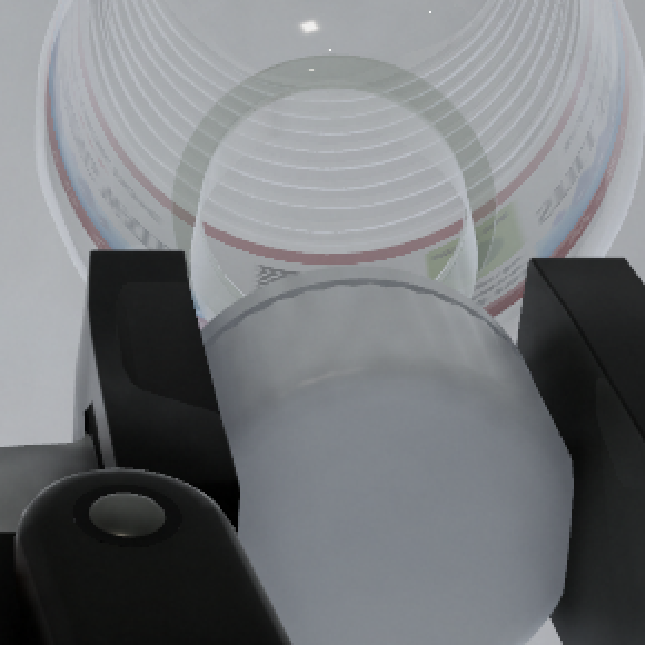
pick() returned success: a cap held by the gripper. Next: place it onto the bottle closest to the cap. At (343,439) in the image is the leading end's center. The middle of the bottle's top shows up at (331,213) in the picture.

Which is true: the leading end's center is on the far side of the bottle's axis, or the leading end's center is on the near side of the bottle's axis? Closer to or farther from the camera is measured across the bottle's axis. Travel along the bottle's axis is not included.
far side
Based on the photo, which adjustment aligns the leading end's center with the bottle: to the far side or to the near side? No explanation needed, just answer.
near side
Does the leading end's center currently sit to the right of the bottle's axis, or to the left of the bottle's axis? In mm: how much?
0.5 mm right
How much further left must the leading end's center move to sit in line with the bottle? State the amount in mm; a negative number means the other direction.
0.5
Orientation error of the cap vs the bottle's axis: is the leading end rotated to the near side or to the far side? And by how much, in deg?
5° to the near side
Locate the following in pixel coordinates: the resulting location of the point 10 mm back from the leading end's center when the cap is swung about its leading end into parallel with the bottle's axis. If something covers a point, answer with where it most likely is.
(345,495)
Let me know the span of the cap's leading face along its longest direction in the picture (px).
389
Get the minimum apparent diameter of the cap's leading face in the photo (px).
332
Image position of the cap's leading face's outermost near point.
(341,263)
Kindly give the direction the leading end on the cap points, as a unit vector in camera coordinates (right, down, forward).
[0.03, -0.37, 0.93]
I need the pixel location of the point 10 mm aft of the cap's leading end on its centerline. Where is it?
(367,506)
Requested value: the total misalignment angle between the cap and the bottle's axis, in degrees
10
